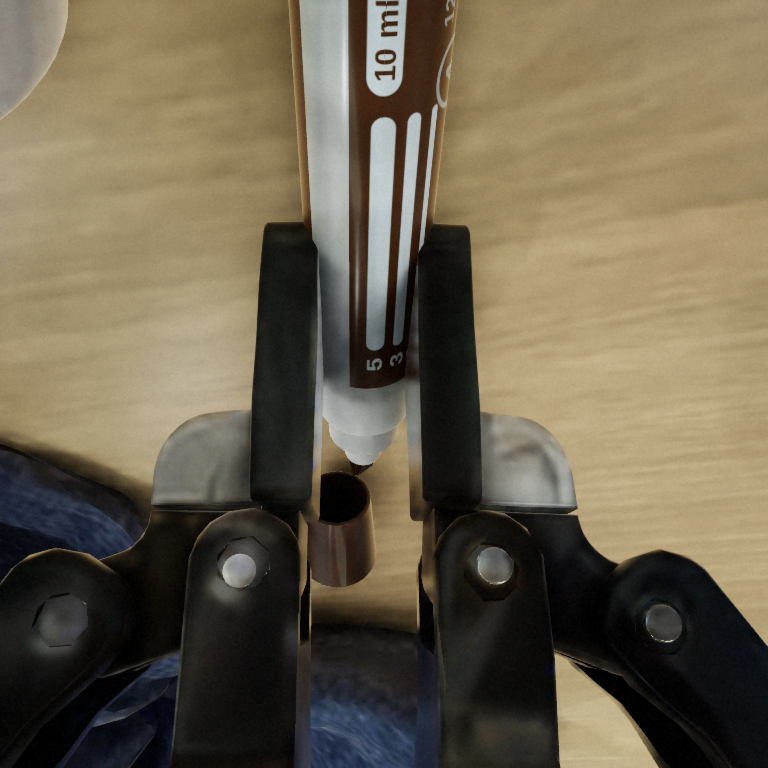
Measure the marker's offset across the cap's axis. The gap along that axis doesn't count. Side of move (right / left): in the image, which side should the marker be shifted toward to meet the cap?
Left

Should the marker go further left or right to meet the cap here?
left

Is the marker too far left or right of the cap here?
right

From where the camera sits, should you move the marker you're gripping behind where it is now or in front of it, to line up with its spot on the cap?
Behind

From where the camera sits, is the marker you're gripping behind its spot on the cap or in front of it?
In front

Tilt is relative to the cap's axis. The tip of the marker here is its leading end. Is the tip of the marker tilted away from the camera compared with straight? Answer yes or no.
yes

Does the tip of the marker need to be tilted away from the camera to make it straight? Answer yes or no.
no

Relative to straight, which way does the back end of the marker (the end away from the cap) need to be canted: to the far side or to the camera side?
Far side
